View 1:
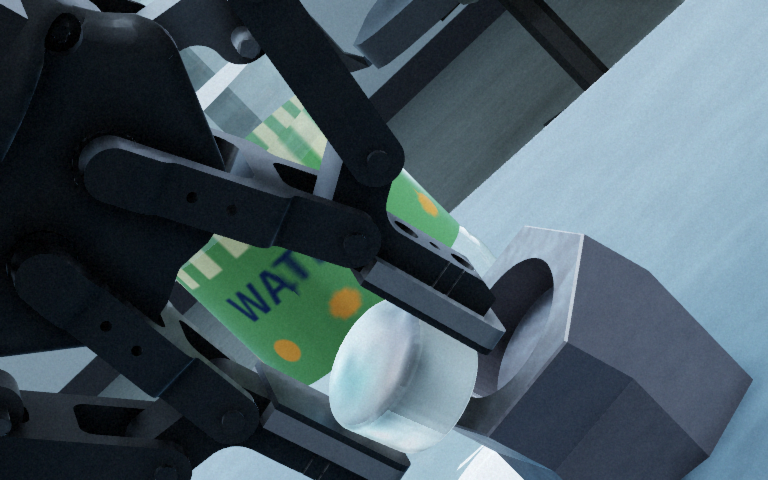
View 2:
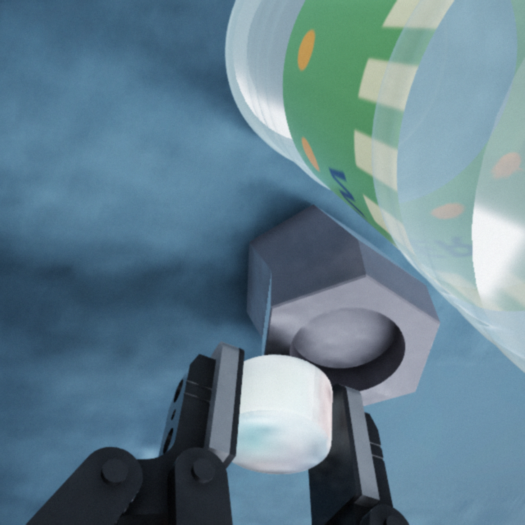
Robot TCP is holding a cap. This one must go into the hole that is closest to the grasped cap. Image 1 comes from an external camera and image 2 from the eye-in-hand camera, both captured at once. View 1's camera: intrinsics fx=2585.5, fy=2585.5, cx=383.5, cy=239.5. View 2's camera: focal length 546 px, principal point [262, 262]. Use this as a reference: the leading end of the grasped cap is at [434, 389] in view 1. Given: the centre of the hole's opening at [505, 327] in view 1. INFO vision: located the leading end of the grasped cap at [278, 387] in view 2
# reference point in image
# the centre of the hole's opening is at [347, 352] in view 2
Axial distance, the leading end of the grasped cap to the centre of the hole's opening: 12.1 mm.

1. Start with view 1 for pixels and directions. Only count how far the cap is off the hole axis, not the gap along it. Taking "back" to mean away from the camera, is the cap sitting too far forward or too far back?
too far forward
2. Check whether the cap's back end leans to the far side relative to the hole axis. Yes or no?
No
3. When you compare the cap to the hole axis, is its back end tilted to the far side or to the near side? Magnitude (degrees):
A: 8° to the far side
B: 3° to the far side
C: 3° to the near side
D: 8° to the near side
D
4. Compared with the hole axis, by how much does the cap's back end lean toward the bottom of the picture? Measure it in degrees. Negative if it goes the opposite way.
1
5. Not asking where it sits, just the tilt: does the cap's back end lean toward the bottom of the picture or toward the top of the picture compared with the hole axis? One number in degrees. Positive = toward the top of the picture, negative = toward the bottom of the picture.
-1
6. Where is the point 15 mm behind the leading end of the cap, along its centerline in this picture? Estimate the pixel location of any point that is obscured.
[383, 365]
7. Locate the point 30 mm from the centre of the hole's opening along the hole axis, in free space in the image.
[401, 270]
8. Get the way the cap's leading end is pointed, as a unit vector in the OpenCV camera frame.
[0.76, 0.39, 0.51]
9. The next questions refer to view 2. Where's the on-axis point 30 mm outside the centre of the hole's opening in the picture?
[358, 430]
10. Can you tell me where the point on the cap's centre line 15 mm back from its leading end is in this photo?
[275, 431]
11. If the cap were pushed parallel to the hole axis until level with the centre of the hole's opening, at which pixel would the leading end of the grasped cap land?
[278, 358]
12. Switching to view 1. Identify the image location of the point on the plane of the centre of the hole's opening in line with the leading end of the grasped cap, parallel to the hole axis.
[476, 411]
